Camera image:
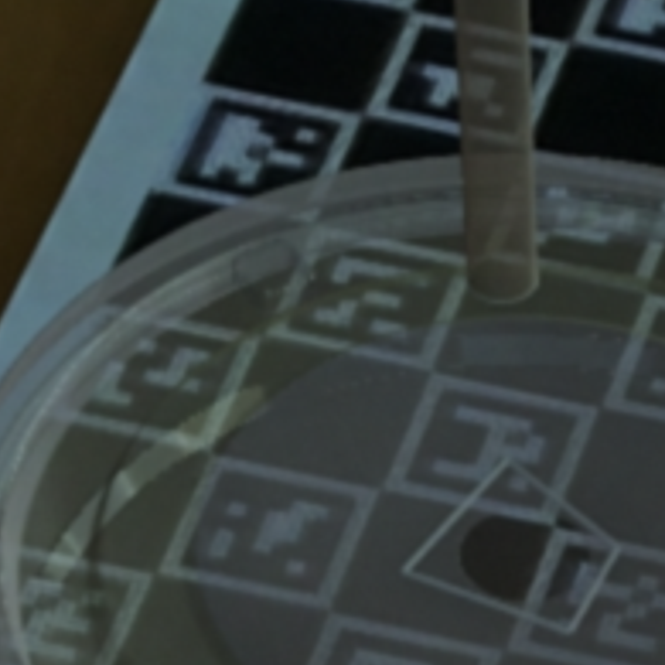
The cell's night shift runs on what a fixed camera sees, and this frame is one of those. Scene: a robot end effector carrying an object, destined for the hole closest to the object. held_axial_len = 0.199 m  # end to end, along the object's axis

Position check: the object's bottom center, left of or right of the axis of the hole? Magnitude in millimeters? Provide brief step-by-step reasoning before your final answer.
Bottom at (502, 278), hole at (509, 542)
Gap along the axis ≈ 31.6 mm
Pushed straight in, it lands at (488, 548)
Its miss has a component of 20.7 px left
Scale that way ≈ 11.75 px/mm
Offset = 20.7 / 11.75 = 1.8 mm
Final answer: Left, 1.8 mm
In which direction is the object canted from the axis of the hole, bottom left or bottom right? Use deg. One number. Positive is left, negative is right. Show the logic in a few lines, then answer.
Bottom at (502, 278)
20 mm back along its center line: (495, 101)
If it were straight, that would be at (511, 95)
The difference has a component of 16.2 px left
At about 12.58 px/mm, that's 16.2 / 12.58 = 1.3 mm
Its top leans asin(1.3 / 20) = 4° that way, so its bottom points right
Final answer: -4
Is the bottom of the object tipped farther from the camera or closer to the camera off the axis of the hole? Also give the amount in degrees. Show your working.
Bottom at (502, 278)
20 mm back along its center line: (495, 101)
If it were straight, that would be at (511, 95)
The difference has a component of 5.7 px closer to the camera
At about 8.39 px/mm, that's 5.7 / 8.39 = 0.7 mm
Its top leans asin(0.7 / 20) = 2° that way, so its bottom points farther from the camera
Final answer: Farther, 2 deg
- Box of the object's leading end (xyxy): [465, 252, 539, 304]
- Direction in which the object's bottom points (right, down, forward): [0.04, 0.68, 0.73]
